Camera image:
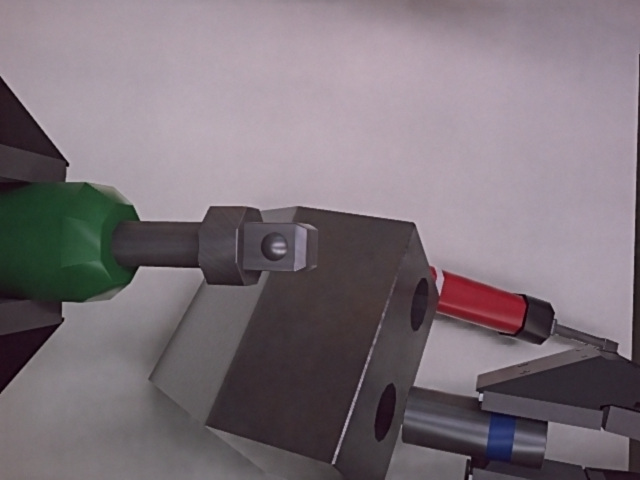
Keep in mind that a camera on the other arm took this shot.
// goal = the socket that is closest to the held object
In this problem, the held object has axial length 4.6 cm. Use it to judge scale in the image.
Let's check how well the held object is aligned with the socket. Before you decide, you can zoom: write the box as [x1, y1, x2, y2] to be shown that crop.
[330, 240, 570, 480]
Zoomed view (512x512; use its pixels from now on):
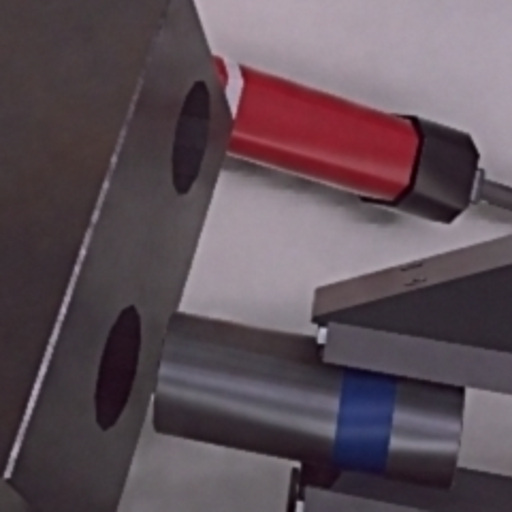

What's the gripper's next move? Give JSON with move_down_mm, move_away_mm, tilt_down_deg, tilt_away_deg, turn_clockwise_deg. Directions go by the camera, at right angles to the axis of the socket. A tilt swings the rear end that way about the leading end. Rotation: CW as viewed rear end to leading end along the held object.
{"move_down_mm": 1.3, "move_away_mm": -4.5, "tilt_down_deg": 4, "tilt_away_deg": -9, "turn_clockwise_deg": 0}

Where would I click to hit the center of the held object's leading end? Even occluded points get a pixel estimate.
x=163, y=370

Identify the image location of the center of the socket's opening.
x=118, y=367

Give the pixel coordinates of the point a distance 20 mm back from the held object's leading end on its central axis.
x=288, y=394

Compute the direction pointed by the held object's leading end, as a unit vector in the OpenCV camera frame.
[-0.96, -0.13, 0.26]

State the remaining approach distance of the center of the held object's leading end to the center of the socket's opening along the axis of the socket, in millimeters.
6 mm

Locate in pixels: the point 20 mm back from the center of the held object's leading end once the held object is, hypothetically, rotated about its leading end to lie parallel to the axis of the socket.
x=284, y=402

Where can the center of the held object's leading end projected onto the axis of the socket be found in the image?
x=154, y=377

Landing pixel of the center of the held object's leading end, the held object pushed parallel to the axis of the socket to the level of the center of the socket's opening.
x=128, y=361
